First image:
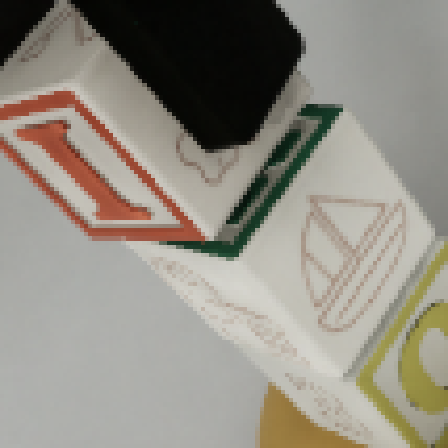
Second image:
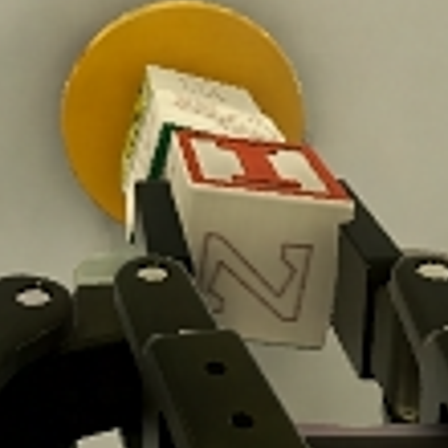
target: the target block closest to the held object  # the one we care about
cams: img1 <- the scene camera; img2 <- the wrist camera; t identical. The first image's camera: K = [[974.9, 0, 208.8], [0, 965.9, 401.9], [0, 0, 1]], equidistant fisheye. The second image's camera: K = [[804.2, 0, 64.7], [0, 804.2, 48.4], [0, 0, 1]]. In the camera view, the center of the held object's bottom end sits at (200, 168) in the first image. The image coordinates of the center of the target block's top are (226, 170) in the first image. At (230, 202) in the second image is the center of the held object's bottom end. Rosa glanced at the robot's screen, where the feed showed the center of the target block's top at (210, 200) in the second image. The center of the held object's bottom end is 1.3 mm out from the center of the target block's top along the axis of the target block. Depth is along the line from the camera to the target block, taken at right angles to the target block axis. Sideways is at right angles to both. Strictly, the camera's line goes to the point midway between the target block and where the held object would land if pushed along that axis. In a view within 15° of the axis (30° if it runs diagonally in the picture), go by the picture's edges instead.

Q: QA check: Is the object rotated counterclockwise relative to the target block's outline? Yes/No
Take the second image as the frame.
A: Yes
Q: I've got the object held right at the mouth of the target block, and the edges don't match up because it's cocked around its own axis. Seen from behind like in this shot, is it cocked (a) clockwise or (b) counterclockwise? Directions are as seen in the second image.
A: b
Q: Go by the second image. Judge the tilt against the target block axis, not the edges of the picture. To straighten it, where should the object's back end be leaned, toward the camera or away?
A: It should be leaned toward the camera.
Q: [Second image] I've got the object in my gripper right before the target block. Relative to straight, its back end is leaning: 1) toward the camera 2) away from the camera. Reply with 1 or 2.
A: 2
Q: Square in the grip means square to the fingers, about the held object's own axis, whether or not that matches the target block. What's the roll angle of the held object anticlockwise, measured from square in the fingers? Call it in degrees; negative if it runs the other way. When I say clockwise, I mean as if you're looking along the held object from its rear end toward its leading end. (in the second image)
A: -7.9
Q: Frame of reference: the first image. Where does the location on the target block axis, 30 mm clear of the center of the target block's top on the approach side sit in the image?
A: (99, 29)
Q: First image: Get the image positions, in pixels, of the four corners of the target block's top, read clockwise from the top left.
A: (220, 95), (350, 101), (233, 264), (113, 235)
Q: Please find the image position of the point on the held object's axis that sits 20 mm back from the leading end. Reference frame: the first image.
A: (118, 74)
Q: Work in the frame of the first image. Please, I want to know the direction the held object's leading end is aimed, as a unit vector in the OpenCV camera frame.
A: [0.58, 0.56, 0.60]
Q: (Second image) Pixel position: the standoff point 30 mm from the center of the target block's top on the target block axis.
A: (228, 259)
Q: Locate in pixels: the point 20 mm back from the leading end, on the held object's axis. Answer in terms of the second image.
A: (248, 244)
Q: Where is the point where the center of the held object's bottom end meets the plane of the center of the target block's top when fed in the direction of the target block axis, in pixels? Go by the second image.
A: (229, 199)
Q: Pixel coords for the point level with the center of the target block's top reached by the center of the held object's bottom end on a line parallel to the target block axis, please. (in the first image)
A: (205, 173)
